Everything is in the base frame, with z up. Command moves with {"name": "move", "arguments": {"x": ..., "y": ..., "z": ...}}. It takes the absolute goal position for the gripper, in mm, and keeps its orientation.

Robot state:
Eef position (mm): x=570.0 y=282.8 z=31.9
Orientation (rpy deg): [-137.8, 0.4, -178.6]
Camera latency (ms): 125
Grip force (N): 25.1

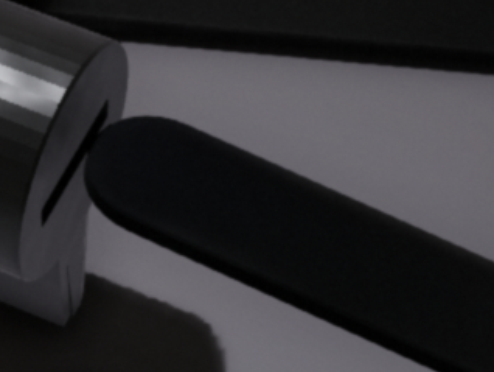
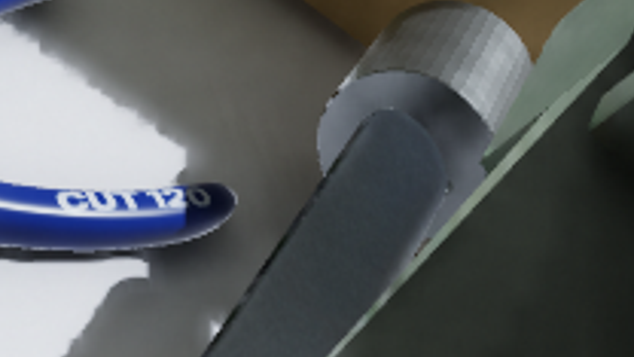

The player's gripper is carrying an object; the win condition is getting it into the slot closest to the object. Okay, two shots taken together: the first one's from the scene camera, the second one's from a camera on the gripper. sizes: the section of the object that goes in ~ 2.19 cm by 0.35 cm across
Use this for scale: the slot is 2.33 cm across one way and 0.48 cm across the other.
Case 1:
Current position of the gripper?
x=570.0 y=282.8 z=31.9
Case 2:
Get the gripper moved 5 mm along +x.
{"name": "move", "arguments": {"x": 575.0, "y": 282.8, "z": 31.9}}
